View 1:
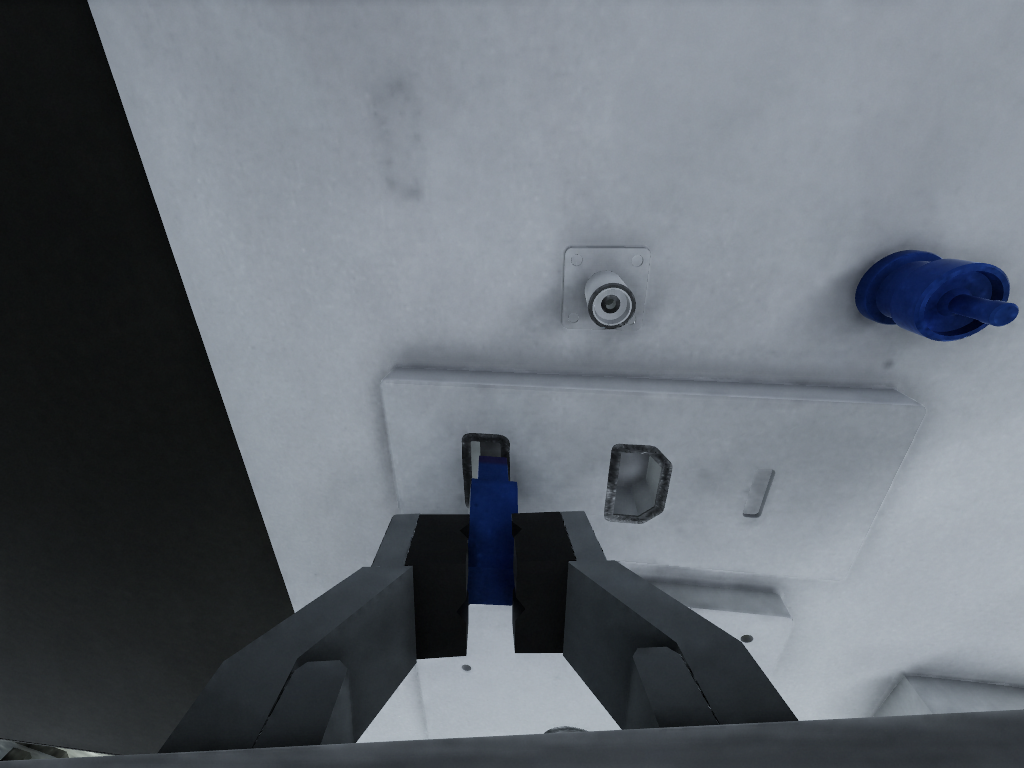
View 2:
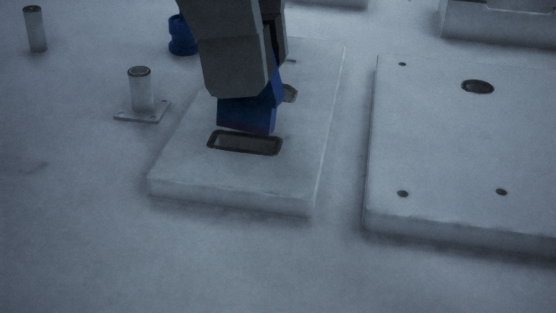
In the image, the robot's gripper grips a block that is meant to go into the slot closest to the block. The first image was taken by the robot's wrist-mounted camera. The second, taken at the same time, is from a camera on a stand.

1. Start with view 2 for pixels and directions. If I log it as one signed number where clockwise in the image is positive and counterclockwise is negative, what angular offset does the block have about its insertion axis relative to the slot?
8°
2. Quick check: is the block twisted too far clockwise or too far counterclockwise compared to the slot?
clockwise
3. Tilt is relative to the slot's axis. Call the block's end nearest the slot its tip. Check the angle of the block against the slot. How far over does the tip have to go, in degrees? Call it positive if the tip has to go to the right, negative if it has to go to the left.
+4°
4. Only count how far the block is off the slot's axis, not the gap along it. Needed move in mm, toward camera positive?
2 mm
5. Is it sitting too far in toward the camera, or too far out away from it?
Too far out away from it
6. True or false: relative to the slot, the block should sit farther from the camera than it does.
False
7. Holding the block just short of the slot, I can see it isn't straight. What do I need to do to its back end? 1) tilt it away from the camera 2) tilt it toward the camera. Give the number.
2
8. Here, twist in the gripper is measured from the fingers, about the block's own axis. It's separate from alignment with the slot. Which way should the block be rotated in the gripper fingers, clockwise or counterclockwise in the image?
Counterclockwise
